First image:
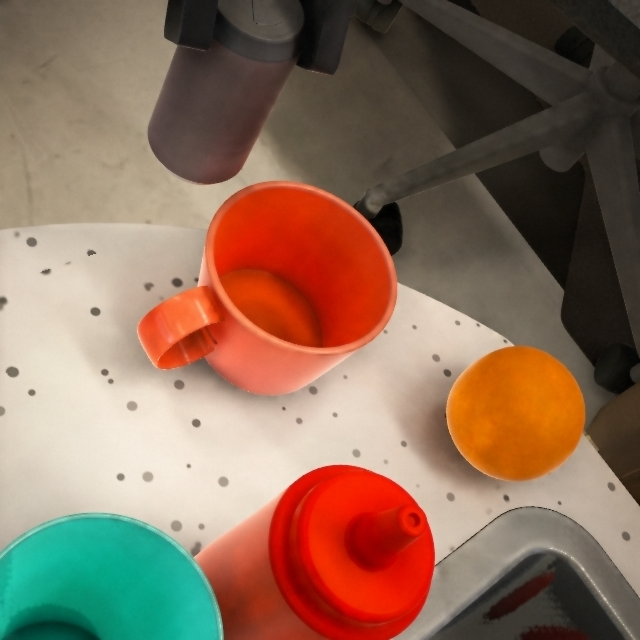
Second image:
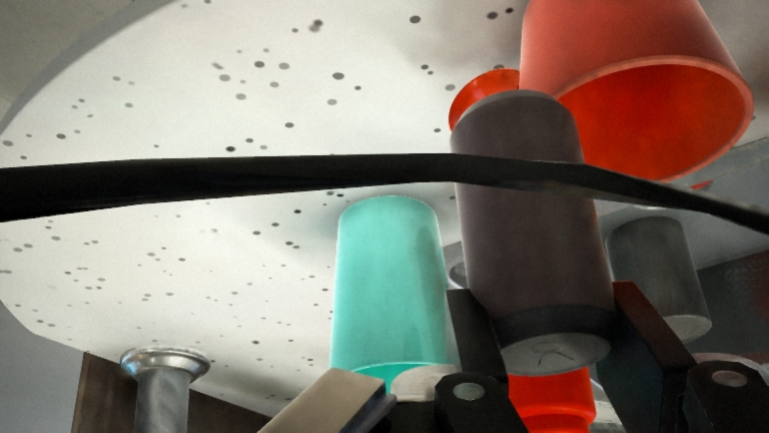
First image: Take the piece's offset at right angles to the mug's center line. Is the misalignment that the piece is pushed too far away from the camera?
Yes
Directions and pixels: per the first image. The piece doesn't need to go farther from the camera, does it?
No, it doesn't.
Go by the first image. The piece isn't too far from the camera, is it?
Yes, it is.
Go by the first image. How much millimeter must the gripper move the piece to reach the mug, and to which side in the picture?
41.9 mm to the right
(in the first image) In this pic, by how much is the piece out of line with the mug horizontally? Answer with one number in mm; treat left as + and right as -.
+41.9 mm
